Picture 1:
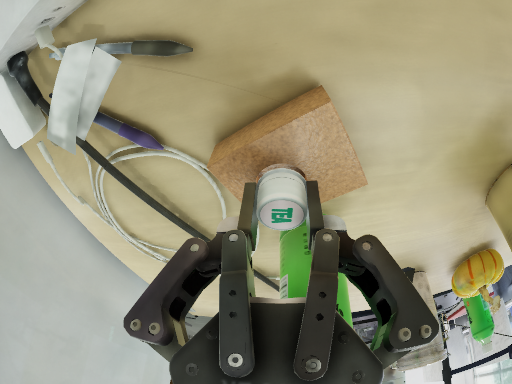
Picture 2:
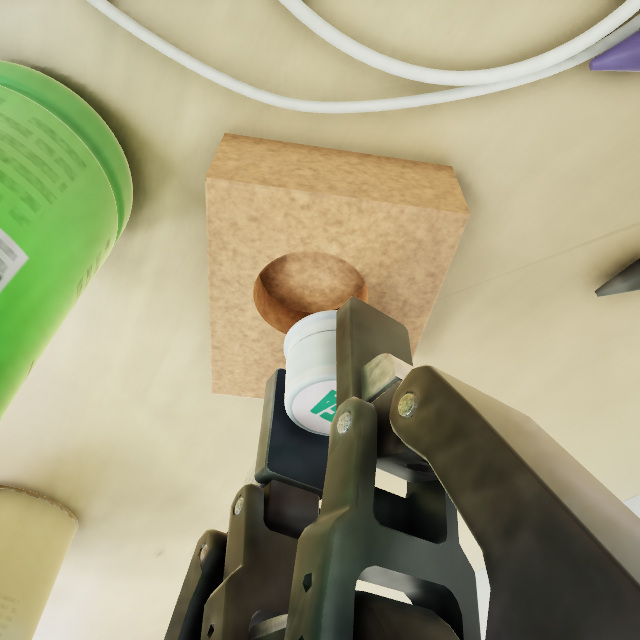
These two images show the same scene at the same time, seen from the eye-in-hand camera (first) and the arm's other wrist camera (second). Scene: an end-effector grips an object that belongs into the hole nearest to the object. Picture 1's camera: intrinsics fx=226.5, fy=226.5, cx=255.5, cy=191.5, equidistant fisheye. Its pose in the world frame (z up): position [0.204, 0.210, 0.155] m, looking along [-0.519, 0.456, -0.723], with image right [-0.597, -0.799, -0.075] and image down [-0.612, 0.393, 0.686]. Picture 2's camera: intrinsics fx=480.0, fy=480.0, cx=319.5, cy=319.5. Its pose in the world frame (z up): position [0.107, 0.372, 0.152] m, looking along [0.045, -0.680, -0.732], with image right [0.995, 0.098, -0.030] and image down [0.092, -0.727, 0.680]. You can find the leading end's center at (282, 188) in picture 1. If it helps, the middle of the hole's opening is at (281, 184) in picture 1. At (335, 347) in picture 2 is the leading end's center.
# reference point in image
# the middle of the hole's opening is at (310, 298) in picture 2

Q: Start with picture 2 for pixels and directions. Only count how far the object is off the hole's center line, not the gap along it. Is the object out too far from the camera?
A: Yes
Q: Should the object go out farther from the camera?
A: No
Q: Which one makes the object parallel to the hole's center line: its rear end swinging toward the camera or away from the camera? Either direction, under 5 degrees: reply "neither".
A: neither
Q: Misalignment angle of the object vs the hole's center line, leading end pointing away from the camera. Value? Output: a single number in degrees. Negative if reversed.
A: 0
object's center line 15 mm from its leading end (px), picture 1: (282, 205)
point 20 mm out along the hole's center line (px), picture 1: (281, 204)
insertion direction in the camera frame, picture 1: [0.08, -0.69, 0.72]
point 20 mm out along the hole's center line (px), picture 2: (307, 341)
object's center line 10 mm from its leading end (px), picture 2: (335, 372)
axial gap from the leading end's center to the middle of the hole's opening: 16 mm
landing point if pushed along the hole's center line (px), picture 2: (335, 314)
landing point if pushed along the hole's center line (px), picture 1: (281, 173)
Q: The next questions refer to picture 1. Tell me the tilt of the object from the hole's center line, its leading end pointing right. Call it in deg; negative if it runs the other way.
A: 0
